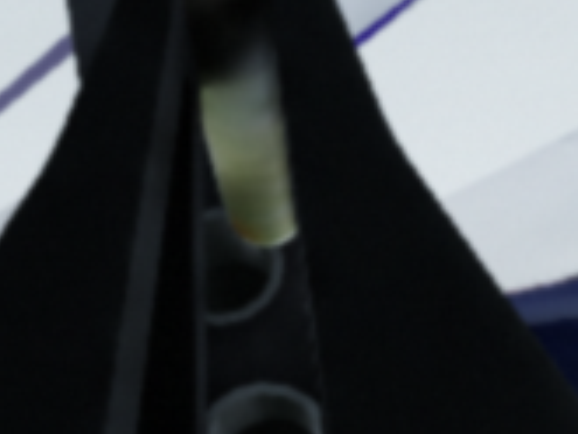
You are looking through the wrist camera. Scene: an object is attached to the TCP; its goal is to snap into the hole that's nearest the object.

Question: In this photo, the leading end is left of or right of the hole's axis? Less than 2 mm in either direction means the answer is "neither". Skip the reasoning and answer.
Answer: Right
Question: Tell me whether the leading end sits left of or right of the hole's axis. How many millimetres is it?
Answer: Right, 8.5 mm
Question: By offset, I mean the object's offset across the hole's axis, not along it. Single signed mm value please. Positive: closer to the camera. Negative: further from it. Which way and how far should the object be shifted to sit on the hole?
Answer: 3.8
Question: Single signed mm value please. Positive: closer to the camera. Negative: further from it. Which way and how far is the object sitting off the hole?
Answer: -3.8
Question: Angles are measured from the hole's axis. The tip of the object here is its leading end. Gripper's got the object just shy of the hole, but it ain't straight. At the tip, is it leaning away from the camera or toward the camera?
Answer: Toward
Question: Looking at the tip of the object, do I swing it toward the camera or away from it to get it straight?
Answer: Away
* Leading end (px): (268, 223)
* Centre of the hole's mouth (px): (218, 265)
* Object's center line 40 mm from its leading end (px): (238, 62)
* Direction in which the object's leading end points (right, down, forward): [0.07, 0.66, 0.74]
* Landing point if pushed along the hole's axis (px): (269, 226)
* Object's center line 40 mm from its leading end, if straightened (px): (243, 94)
